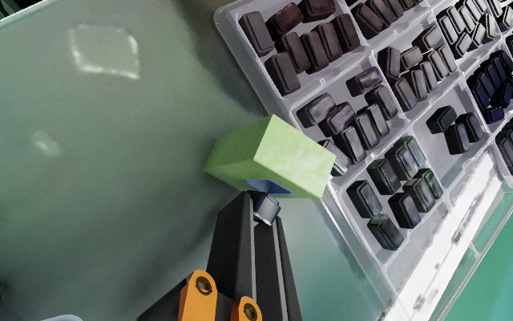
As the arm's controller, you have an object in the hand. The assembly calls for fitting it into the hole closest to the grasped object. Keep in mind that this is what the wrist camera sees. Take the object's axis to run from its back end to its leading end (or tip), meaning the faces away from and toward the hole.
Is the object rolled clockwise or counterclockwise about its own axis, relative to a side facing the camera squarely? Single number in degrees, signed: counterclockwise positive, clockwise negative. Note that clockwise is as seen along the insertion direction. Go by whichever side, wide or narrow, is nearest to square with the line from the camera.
-26.2

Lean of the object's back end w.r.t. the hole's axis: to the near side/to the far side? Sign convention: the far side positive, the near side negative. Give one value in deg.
-0.4

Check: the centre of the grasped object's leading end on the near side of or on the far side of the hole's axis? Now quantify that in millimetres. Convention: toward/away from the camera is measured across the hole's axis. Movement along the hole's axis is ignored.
Hard to tell from this view: probably between 0.0 mm and 11.0 mm to the far side. A closer look or another angle would help.

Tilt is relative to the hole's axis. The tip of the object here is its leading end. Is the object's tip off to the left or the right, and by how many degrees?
The right, 8.5°

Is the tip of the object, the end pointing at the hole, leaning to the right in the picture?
Yes
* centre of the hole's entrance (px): x=267, y=187
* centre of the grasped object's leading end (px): x=262, y=196
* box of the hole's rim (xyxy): [243, 179, 293, 193]
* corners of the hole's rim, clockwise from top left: x=243, y=181, x=268, y=179, x=293, y=193, x=266, y=193
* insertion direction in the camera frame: [0.38, -0.88, 0.29]
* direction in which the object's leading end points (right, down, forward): [0.51, -0.81, 0.28]
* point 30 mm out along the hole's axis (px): x=245, y=240
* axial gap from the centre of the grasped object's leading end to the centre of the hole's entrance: 4.1 mm
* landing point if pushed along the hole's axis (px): x=265, y=189
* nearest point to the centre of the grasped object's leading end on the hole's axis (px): x=264, y=194
